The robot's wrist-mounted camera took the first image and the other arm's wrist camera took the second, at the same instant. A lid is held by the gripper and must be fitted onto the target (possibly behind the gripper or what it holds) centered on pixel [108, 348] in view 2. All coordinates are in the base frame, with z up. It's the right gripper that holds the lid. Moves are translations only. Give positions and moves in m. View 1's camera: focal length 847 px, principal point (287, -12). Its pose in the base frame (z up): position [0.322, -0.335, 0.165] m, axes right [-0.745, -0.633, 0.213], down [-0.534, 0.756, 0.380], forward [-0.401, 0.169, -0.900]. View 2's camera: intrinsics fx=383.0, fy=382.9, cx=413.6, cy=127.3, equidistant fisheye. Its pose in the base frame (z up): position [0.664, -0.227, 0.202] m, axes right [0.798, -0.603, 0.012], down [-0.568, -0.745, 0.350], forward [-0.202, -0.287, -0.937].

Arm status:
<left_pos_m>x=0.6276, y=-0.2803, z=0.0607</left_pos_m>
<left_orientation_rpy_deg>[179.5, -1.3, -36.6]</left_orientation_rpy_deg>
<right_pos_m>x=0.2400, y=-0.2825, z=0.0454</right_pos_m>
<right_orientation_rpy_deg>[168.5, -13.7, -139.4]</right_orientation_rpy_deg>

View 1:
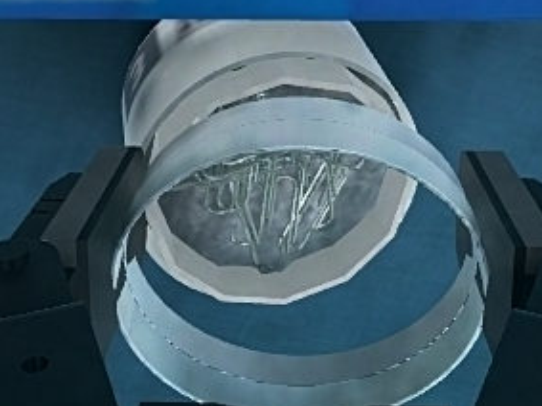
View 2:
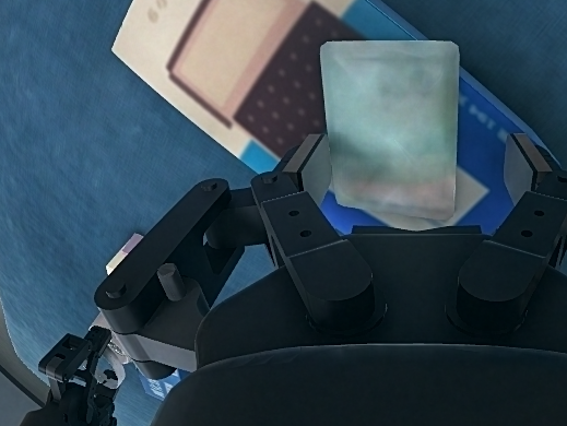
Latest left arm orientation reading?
[179.5, -1.3, -36.6]
